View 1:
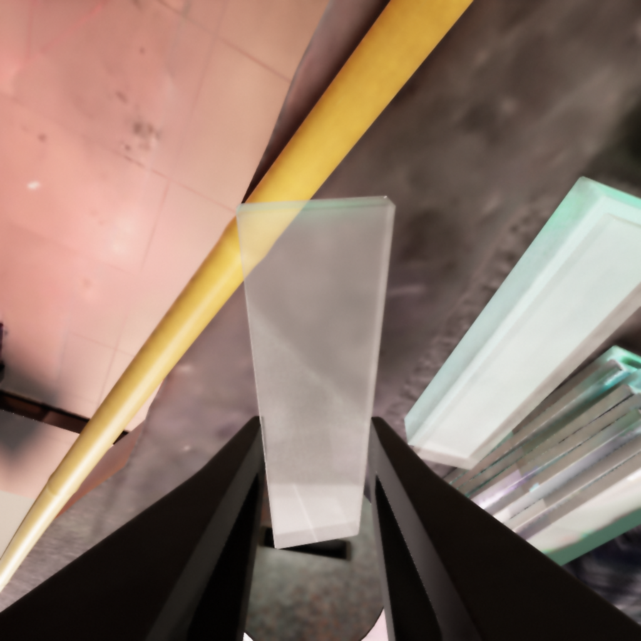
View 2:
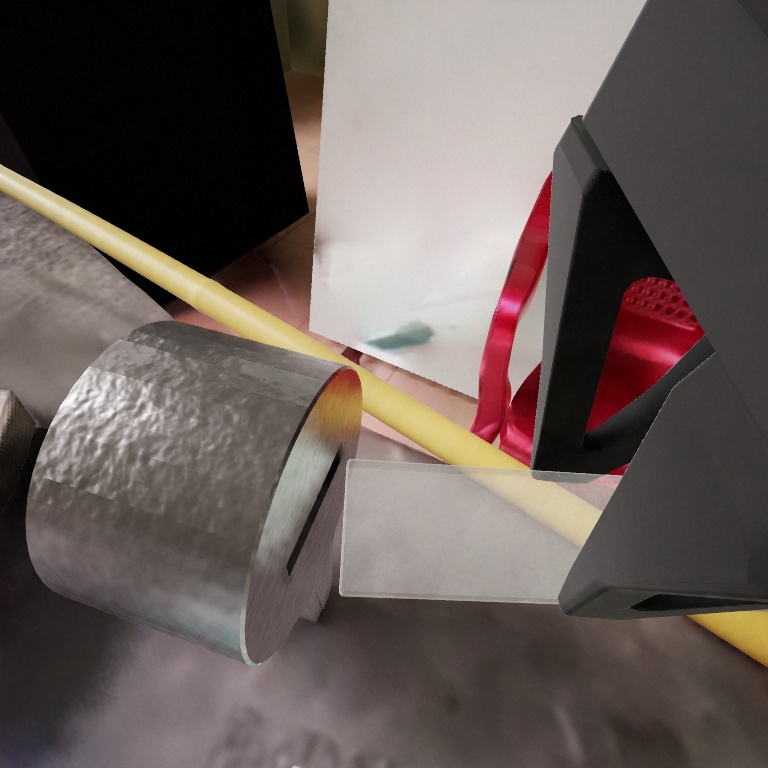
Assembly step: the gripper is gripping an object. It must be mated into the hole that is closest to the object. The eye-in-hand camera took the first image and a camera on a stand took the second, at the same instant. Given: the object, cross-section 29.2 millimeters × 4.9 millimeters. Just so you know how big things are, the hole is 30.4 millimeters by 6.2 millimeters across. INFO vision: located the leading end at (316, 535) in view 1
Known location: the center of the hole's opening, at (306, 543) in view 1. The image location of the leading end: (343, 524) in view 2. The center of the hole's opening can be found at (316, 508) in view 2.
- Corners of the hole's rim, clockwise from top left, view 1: (265, 527), (346, 541), (346, 559), (263, 545)
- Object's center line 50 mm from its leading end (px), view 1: (316, 441)
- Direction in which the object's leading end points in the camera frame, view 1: [-0.01, 0.82, 0.58]
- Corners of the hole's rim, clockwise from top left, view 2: (339, 447), (340, 461), (289, 577), (286, 565)
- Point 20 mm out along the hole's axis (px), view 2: (401, 534)
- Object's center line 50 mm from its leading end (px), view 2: (561, 534)
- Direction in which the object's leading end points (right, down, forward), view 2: [-0.99, -0.08, -0.09]
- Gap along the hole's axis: 7.1 mm
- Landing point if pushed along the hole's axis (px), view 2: (313, 514)
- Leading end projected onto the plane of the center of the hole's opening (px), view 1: (310, 543)
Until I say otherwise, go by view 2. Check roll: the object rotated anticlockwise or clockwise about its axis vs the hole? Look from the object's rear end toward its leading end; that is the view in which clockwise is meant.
Anticlockwise
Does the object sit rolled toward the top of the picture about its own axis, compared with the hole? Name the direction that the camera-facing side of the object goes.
No
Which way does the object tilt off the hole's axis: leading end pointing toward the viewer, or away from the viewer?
Toward
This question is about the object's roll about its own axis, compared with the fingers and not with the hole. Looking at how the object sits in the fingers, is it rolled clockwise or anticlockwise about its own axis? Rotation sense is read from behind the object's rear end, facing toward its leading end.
Anticlockwise
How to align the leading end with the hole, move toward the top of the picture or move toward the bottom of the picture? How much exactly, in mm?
Up, 1.5 mm
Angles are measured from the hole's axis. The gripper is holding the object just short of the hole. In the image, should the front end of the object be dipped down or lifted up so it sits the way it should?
up
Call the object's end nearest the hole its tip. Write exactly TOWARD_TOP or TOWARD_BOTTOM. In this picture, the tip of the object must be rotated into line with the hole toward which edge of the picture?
TOWARD_TOP
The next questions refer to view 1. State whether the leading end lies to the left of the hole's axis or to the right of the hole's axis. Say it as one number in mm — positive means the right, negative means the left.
1.6
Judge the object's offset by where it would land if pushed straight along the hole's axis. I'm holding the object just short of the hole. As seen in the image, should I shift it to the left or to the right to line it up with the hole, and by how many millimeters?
To the left, 1.6 mm
